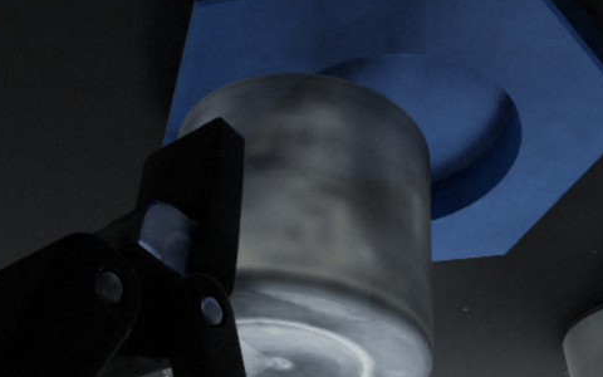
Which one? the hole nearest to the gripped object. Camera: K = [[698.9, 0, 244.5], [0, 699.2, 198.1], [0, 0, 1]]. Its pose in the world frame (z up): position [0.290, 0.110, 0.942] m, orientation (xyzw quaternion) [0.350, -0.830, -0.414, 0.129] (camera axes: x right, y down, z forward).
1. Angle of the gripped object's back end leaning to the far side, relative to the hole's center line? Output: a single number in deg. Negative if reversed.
+1
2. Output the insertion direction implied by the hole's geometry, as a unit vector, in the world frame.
[0.00, 0.00, -1.00]
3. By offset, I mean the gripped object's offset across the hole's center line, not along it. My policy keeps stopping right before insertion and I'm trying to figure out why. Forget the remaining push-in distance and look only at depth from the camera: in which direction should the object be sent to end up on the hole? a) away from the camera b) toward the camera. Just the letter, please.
a
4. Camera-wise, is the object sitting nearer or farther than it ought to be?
nearer
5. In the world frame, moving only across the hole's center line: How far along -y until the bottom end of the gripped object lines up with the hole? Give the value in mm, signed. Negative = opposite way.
+13.9
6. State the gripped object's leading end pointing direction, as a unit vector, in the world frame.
[-0.03, -0.06, -1.00]
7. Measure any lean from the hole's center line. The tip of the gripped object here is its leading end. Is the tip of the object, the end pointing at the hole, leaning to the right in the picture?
Yes
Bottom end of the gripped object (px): [291, 165]
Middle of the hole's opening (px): [377, 151]
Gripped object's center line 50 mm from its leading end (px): [265, 360]
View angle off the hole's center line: 47 deg
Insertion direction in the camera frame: [0.07, -0.78, 0.62]
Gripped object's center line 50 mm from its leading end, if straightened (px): [282, 359]
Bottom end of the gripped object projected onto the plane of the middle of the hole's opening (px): [291, 146]
